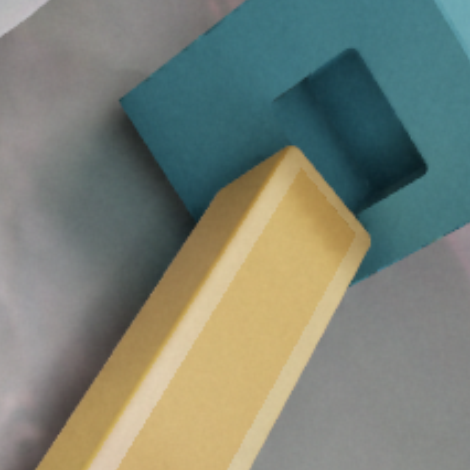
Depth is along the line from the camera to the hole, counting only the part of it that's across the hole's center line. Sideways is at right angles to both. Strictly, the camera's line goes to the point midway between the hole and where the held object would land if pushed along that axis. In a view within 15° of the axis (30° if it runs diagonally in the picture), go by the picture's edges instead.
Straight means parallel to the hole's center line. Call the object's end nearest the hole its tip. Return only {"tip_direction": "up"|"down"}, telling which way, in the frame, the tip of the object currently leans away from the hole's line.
{"tip_direction": "up"}
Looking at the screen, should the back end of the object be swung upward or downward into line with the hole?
upward
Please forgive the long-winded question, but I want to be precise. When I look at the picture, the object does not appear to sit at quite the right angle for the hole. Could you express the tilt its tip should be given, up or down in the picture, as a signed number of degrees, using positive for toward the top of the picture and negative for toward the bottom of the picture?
-13°
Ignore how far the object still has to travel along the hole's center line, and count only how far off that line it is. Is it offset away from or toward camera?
Away
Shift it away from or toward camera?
Toward
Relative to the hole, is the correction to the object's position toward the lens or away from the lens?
Toward the lens
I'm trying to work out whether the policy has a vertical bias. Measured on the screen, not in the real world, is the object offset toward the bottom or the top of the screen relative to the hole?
Bottom
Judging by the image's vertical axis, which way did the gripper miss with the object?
Down
